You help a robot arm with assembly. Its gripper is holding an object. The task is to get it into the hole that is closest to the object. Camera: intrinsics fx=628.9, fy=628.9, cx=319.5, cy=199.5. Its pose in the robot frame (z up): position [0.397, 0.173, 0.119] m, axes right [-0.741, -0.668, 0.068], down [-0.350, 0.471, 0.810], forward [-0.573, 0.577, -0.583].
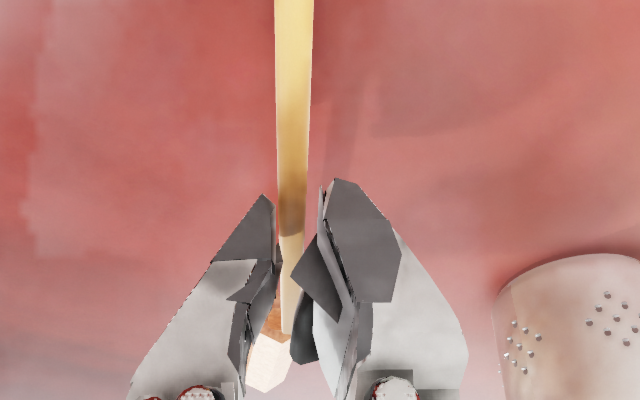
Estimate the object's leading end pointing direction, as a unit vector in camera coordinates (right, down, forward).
[-0.04, 0.51, 0.86]
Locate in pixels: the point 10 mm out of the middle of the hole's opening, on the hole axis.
[283, 306]
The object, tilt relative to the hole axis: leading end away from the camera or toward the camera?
away
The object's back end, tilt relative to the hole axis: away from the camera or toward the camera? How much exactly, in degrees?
toward, 8°
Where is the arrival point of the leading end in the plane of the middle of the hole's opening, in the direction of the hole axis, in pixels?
[289, 329]
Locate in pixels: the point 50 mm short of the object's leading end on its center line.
[291, 266]
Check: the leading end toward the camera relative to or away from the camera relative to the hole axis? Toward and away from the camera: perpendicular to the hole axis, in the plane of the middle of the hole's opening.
toward
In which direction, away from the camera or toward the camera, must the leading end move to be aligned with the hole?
away
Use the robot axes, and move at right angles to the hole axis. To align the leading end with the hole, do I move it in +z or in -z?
-z
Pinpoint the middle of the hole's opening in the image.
[279, 318]
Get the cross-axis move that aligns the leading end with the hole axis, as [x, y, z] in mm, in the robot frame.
[2.9, 1.7, -4.0]
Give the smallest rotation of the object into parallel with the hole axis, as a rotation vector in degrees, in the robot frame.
[5, 3, -9]
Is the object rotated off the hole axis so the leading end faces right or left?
right
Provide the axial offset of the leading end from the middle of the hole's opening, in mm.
3 mm
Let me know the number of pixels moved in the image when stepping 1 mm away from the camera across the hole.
2.6
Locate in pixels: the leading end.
[290, 325]
